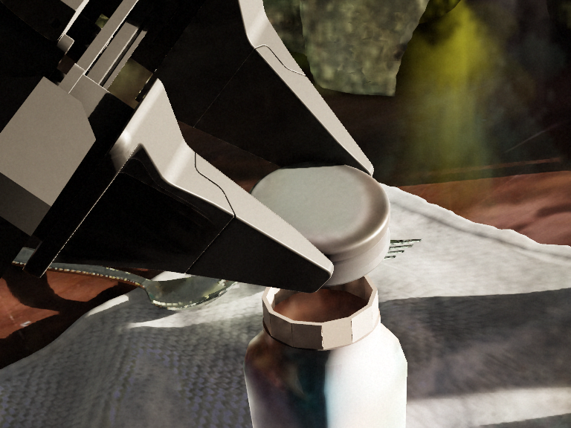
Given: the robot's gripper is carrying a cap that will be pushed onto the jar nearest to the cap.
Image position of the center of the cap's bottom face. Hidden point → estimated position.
[317, 238]

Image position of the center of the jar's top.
[319, 293]

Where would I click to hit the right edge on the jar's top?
[377, 289]

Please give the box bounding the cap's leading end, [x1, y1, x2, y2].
[244, 193, 389, 288]

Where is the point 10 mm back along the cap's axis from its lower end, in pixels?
[317, 212]

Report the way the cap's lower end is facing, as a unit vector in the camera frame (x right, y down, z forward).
[0.02, 0.77, 0.64]

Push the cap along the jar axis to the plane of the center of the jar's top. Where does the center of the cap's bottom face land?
[323, 327]

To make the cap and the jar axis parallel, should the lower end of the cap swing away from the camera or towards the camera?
towards

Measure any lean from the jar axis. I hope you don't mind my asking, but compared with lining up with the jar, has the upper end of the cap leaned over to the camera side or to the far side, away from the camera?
Camera side

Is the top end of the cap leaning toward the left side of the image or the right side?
Right side

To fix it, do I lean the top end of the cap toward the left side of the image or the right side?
Left side

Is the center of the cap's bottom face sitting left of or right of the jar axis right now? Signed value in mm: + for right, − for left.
0

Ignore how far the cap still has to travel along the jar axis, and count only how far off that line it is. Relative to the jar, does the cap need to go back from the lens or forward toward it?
Back from the lens, 19 mm.

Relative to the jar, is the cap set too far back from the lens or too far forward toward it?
Too far forward toward the lens, 19 mm.
